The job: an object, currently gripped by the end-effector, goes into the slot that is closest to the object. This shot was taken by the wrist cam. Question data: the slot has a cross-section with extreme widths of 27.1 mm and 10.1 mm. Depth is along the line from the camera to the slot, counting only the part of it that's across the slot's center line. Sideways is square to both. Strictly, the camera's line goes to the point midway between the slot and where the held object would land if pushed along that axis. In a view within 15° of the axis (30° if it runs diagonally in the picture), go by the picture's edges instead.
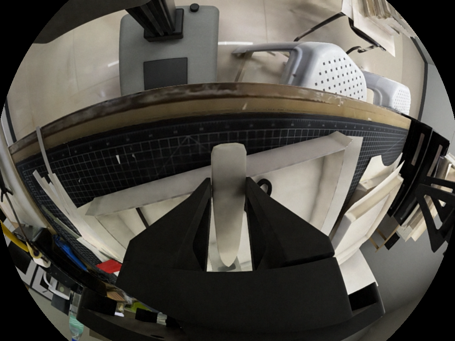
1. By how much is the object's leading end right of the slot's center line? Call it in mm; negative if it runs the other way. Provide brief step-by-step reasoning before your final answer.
Leading end at (228, 265), slot at (226, 268)
Gap along the axis ≈ 7.8 mm
Pushed straight in, it lands at (229, 267)
Its miss has a component of 2.7 px right
Scale that way ≈ 0.68 px/mm
Offset = 2.7 / 0.68 = 4.0 mm
=> 4.0
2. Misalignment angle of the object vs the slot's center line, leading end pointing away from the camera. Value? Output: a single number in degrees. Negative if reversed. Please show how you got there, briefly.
Leading end at (228, 265)
50 mm back along its center line: (228, 251)
If it were straight, that would be at (221, 250)
The difference has a component of 3.0 px toward the camera
At about 0.72 px/mm, that's 3.0 / 0.72 = 4.2 mm
Its rear end leans asin(4.2 / 50) = 5° that way, so its leading end points away from the camera
=> 5
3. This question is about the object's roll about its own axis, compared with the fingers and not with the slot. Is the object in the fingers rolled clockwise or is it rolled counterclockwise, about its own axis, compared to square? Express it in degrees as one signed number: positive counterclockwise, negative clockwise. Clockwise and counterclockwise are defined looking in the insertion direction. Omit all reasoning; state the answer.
10
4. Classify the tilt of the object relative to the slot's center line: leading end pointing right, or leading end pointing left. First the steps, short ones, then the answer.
Leading end at (228, 265)
50 mm back along its center line: (228, 251)
If it were straight, that would be at (221, 250)
The difference has a component of 6.6 px right
At about 0.85 px/mm, that's 6.6 / 0.85 = 7.8 mm
Its rear end leans asin(7.8 / 50) = 9° that way, so its leading end points left
=> Left
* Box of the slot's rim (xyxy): [217, 263, 235, 273]
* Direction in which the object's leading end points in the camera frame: [0.00, 0.82, 0.57]
